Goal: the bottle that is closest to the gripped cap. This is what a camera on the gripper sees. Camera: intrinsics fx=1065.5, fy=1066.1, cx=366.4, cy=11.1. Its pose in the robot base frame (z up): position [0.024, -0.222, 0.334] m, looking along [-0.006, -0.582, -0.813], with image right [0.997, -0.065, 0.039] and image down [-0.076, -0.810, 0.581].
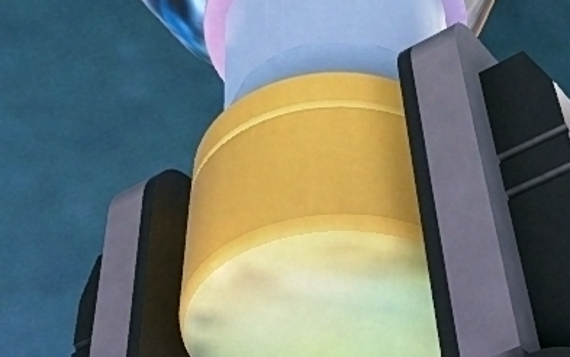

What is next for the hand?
Tilt the gripped cap's tail end 2 degrees toward the viewer, pivoting on its leading end. Move the gripped cap 2.1 mm toward the viewer. Then push it straight on.
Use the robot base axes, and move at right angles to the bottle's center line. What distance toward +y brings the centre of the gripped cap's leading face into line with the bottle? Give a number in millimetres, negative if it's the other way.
2.1
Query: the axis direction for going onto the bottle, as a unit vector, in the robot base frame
[0.00, 0.00, -1.00]
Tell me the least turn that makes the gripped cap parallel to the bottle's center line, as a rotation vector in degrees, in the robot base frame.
[-2, 1, 0]
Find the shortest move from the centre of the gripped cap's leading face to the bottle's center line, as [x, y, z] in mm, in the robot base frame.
[0.6, 2.1, 0.0]
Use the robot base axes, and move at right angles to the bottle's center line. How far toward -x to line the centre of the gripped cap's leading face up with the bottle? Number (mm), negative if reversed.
-0.6
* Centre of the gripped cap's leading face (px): x=338, y=177
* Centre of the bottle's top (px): x=340, y=133
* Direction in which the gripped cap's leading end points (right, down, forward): [-0.02, -0.62, 0.79]
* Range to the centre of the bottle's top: 12.3 cm
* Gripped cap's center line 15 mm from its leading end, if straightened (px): x=340, y=283
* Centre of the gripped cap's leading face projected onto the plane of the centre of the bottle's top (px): x=337, y=146
